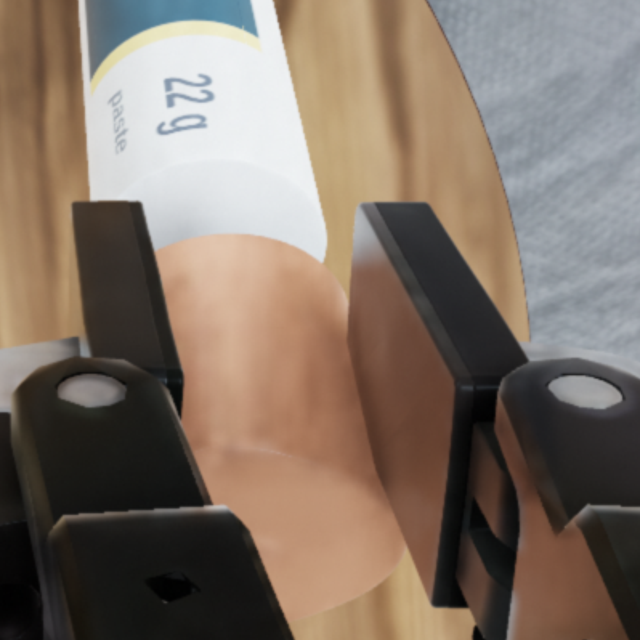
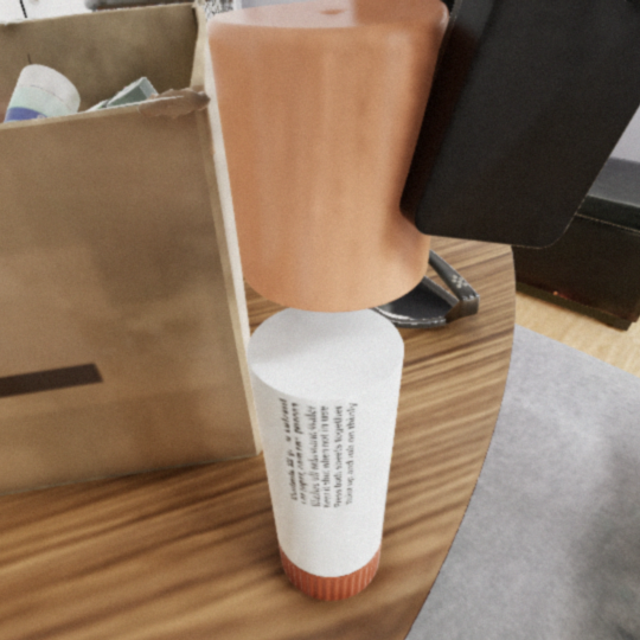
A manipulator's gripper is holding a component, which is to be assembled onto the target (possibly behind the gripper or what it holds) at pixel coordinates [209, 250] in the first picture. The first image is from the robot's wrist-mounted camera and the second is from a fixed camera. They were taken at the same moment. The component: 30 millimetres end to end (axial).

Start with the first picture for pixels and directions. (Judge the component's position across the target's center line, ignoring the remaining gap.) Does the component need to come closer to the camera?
No.
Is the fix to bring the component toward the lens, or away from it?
Away from the lens, 1.9 mm.
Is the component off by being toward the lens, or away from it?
Toward the lens, 1.9 mm.
